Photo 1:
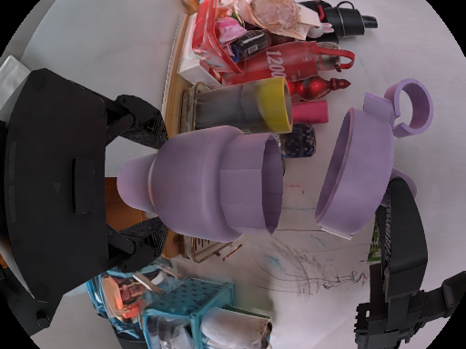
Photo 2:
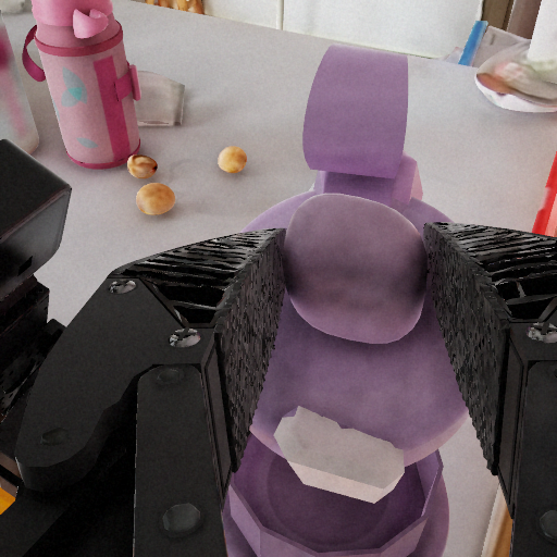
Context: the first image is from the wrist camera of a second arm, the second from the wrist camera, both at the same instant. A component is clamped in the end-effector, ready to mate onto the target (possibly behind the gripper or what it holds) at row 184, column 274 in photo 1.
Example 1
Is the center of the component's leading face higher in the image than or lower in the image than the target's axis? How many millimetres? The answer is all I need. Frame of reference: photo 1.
higher, 12.4 mm
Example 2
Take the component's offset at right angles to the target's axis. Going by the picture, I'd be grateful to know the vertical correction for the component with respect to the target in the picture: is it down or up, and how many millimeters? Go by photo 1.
Down, 12.4 mm
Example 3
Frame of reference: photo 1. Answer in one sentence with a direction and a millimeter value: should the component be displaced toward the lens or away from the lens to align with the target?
It should be displaced 2.4 mm away from the lens.
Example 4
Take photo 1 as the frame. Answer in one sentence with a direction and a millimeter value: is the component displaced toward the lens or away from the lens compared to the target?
It is displaced 2.4 mm toward the lens.
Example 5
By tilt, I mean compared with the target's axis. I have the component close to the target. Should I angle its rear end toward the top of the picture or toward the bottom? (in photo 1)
Top
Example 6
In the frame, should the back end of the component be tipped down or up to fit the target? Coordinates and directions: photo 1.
up
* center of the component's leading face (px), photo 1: (333,165)
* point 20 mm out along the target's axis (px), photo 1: (302,184)
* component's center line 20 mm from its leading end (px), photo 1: (359,174)
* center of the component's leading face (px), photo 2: (349,339)
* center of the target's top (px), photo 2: (332,447)
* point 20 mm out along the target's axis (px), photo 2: (336,414)
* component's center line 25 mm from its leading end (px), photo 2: (346,305)
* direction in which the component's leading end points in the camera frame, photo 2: [0.13, 0.46, 0.88]
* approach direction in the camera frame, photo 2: [-0.01, 0.72, 0.70]
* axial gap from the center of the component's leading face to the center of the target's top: 41.8 mm
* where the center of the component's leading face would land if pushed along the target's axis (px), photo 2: (339,416)
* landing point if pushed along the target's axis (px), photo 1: (273,166)
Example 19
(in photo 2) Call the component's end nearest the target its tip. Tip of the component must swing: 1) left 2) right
1
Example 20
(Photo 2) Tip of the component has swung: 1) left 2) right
2
